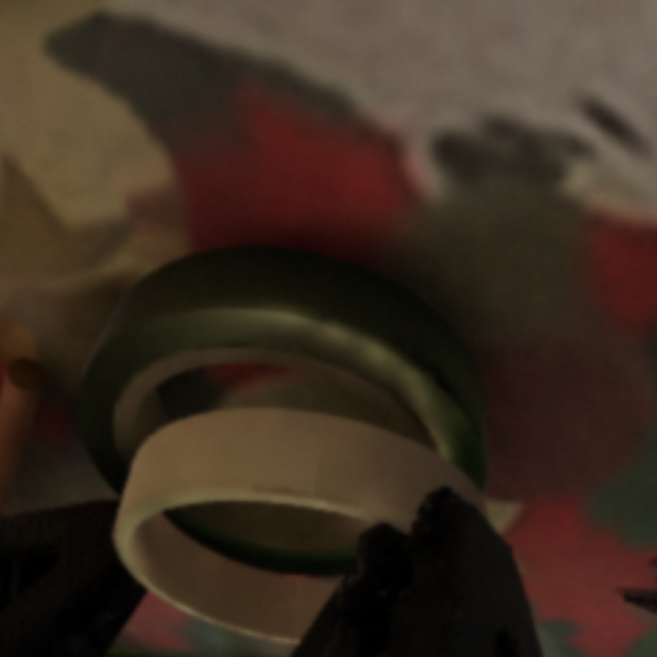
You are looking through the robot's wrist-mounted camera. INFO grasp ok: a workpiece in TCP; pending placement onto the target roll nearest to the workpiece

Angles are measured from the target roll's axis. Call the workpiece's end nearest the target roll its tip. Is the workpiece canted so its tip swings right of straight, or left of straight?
Left
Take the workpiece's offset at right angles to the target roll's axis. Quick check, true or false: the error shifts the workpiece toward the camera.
True
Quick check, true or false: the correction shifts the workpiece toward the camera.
False
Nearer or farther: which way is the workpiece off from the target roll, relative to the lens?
Nearer
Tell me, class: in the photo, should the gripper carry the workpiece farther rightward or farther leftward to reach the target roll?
It should carry it farther leftward.
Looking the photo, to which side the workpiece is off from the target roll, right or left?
Right
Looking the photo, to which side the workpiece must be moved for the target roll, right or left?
Left
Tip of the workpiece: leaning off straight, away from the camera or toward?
Toward
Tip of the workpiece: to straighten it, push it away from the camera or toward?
Away
